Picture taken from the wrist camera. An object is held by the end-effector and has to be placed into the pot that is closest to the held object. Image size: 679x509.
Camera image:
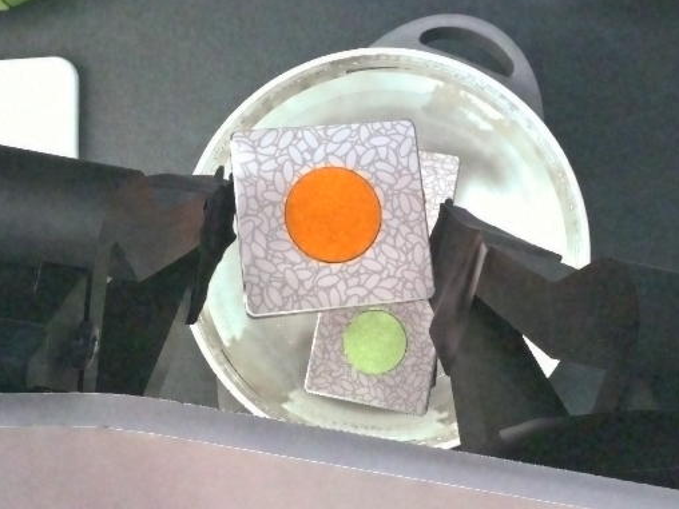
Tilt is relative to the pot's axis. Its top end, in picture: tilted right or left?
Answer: right

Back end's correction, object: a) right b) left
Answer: b

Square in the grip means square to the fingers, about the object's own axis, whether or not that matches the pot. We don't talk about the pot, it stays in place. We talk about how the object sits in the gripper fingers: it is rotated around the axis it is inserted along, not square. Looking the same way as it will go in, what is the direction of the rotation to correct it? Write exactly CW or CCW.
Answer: CW

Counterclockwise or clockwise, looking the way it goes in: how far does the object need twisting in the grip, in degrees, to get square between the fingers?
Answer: clockwise, 16 degrees

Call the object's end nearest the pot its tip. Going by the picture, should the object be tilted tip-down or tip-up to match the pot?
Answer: tip-up

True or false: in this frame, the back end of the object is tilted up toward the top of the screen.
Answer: True

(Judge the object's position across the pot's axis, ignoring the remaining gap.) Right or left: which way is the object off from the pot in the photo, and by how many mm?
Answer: Left, 10.8 mm

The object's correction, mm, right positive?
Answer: 10.8 mm
